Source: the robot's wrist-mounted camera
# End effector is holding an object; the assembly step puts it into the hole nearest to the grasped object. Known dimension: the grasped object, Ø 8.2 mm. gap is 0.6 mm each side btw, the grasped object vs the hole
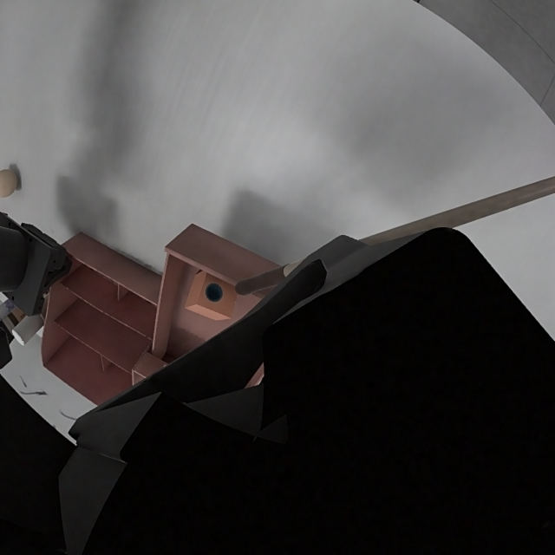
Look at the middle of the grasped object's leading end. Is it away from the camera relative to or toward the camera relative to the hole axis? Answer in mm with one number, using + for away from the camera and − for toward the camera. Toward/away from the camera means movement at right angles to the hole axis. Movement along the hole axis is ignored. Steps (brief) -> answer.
Leading end at [240, 288], hole at [214, 292]
Gap along the axis ≈ 26.6 mm
Pushed straight in, it lands at [219, 295]
Its miss has a component of 4.1 px away from the camera
Scale that way ≈ 1.49 px/mm
Offset = 4.1 / 1.49 = 2.8 mm
Final answer: 2.8
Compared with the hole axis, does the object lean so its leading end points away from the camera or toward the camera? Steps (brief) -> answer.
If it were straight, the object would be seen about 31° from end-on
It's seen about 26° from end-on
Its back end leans 31 - 26 = 5° toward the camera, so its leading end points away from the camera
Final answer: Away
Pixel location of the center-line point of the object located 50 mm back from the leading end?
[297, 269]
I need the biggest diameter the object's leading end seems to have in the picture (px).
14 px
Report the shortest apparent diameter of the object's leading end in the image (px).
12 px
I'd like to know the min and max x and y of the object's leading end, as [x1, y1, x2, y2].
[234, 282, 247, 295]
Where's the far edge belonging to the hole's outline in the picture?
[220, 290]
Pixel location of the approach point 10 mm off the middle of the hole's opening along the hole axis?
[221, 290]
